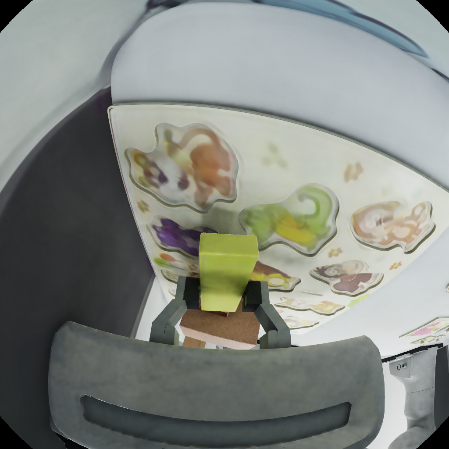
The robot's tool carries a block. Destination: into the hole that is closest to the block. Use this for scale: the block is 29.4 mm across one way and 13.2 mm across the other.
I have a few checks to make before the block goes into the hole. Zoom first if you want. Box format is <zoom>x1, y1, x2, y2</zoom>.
<zoom>140, 230, 260, 350</zoom>
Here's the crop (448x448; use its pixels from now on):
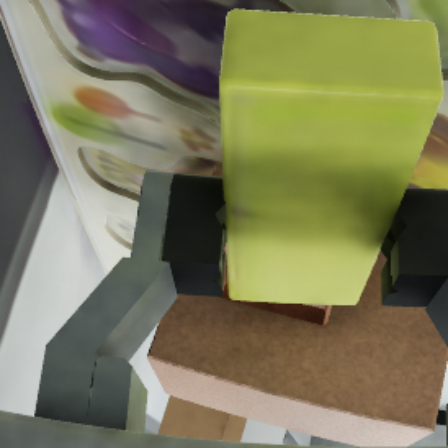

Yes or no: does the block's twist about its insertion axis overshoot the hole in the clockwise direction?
No

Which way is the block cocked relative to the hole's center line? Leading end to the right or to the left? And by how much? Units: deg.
0°

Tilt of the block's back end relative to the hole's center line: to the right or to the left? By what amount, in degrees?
0°

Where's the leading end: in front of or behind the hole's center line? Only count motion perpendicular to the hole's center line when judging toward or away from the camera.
in front
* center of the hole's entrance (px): (274, 285)
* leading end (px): (293, 278)
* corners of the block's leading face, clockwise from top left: (231, 248), (356, 254), (357, 306), (228, 301)
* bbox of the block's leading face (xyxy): [228, 248, 357, 306]
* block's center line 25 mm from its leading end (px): (301, 237)
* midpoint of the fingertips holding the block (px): (309, 190)
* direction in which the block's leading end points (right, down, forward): [-0.08, 0.67, 0.74]
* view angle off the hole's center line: 18°
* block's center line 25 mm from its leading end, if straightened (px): (301, 239)
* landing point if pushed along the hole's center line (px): (290, 294)
